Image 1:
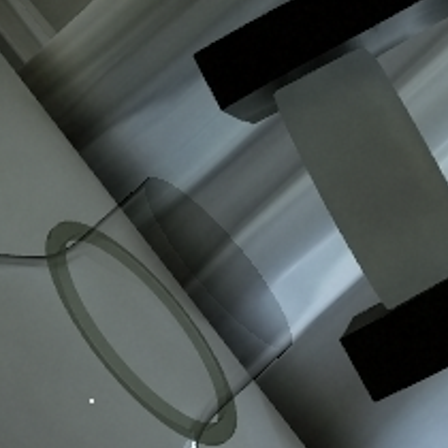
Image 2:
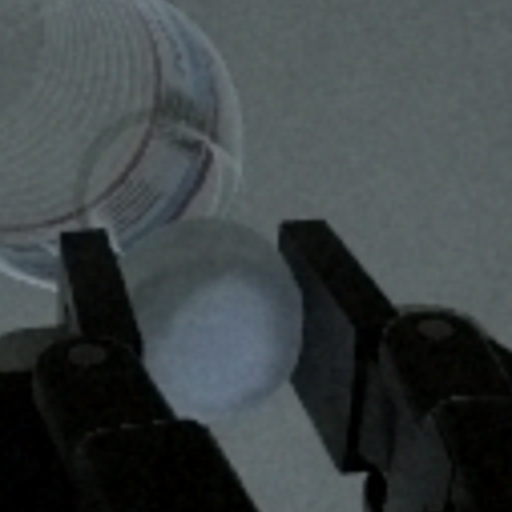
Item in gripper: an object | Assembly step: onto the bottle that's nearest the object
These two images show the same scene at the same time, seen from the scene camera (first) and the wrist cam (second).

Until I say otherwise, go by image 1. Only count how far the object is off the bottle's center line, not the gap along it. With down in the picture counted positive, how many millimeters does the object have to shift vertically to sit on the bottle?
-3.2 mm
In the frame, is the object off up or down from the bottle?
down
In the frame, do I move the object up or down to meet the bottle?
up
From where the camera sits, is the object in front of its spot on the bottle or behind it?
behind
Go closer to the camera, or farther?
Closer.
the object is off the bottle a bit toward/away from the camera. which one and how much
away, 10.5 mm
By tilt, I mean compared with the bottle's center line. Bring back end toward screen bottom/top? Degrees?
Toward screen top, 13°
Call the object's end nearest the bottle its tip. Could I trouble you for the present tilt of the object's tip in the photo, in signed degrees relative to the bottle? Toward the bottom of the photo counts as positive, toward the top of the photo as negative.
-13°
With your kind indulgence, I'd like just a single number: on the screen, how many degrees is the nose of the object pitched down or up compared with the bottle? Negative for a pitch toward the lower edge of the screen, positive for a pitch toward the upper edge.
+13°
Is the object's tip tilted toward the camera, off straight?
Yes.
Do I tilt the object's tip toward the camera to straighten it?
No.
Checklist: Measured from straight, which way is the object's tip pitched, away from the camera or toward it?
The tip is pitched 3° toward the camera.
